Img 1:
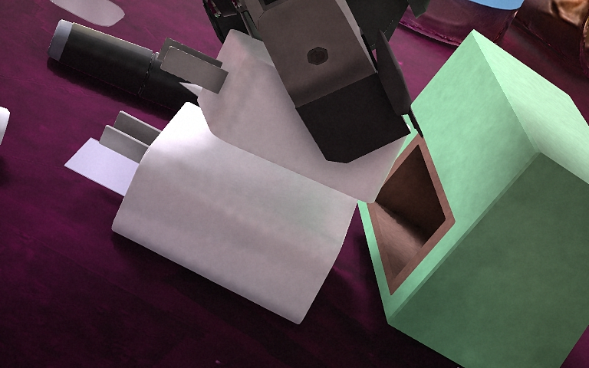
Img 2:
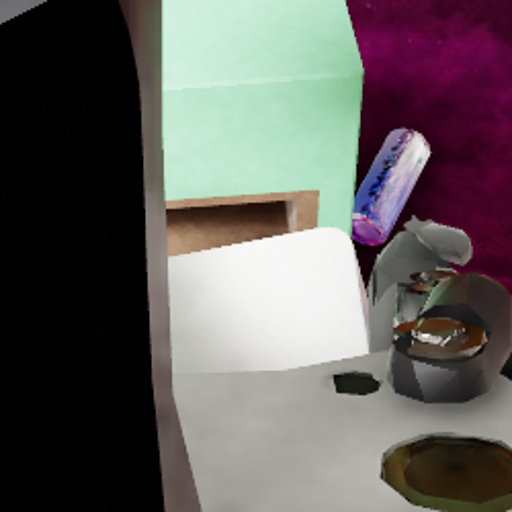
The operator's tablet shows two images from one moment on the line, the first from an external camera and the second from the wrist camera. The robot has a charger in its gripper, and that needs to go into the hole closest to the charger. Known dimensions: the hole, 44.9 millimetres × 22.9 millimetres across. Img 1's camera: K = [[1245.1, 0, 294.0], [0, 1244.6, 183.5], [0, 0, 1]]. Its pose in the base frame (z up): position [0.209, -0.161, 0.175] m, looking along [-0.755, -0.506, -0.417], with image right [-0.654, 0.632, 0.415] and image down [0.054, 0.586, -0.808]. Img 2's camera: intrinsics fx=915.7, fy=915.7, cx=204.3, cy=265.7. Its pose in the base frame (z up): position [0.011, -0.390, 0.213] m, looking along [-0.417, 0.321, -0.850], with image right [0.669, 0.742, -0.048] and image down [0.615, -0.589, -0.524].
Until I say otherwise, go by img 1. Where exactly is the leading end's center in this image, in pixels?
(376, 148)
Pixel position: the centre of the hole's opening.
(406, 208)
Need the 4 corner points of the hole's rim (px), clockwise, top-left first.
(418, 143), (446, 219), (393, 279), (372, 198)
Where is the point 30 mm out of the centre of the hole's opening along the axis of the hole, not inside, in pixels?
(323, 157)
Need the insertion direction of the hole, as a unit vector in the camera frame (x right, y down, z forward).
[0.81, 0.48, 0.34]
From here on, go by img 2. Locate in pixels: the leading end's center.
(251, 272)
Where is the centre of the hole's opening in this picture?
(200, 242)
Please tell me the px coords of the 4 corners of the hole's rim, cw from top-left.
(97, 213), (296, 199), (295, 268), (111, 281)
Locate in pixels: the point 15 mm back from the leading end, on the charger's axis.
(255, 335)
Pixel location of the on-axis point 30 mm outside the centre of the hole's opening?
(205, 342)
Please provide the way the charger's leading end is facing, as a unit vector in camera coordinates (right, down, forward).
[-0.03, -0.82, 0.57]
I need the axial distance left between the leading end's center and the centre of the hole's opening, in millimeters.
23.9
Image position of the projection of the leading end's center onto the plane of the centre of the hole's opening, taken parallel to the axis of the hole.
(243, 194)
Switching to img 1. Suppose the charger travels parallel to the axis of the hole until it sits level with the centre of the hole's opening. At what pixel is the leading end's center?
(444, 190)
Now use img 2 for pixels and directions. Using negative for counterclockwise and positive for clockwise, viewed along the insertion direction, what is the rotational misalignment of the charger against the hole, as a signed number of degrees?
-13.0°
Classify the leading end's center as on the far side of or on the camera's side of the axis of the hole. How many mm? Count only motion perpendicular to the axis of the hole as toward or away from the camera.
14.1 mm to the camera's side
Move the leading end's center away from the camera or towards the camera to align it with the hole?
away
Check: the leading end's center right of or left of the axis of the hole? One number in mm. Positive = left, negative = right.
-10.6
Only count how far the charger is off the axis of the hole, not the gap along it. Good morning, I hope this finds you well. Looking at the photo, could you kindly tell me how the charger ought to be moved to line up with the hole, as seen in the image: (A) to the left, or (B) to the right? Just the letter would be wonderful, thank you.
A
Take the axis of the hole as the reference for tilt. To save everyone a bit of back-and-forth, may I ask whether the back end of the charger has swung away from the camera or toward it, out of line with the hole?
Away
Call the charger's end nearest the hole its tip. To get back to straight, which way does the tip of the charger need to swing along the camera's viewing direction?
Away from the camera
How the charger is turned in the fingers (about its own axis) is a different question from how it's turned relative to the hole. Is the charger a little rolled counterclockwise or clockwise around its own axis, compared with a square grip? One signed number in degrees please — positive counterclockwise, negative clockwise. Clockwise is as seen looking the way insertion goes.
11.4
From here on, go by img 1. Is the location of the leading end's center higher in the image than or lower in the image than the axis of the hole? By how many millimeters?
9.9 mm higher
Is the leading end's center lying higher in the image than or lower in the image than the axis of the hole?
higher
